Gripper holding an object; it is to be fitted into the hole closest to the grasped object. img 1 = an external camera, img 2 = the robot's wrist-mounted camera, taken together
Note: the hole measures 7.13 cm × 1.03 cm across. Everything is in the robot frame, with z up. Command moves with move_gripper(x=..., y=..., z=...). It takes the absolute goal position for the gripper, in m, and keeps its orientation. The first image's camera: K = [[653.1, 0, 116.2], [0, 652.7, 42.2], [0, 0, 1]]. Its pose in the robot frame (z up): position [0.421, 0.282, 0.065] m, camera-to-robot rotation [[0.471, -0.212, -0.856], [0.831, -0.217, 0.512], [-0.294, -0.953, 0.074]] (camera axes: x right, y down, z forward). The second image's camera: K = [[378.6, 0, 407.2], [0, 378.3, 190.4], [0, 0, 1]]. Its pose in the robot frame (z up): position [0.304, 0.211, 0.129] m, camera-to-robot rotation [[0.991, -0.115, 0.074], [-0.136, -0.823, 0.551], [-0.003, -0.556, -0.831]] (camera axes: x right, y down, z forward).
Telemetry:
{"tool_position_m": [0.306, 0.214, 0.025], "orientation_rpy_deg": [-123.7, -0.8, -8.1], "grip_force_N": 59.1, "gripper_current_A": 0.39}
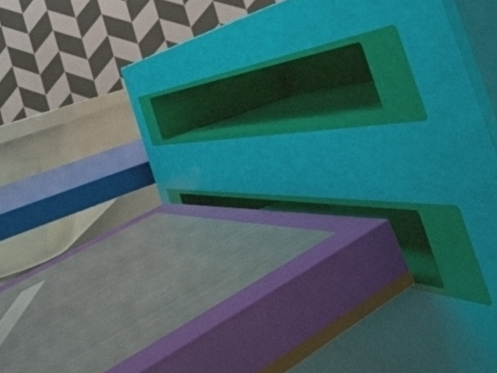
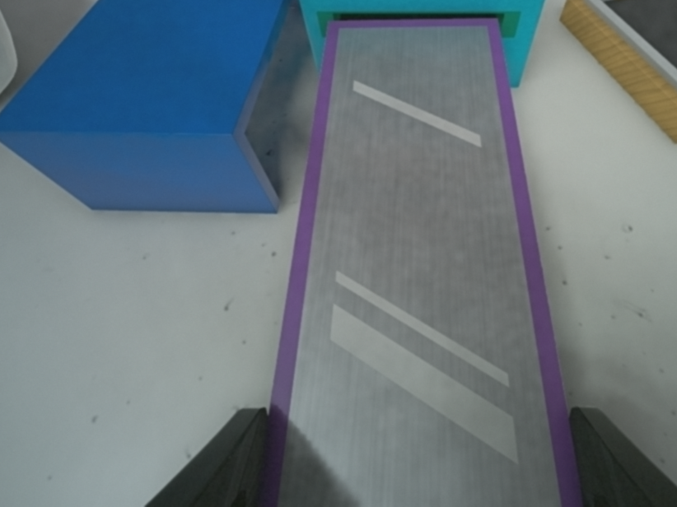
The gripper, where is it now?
[0.306, 0.214, 0.025]
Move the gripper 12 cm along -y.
move_gripper(x=0.306, y=0.094, z=0.025)
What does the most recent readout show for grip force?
59.1 N
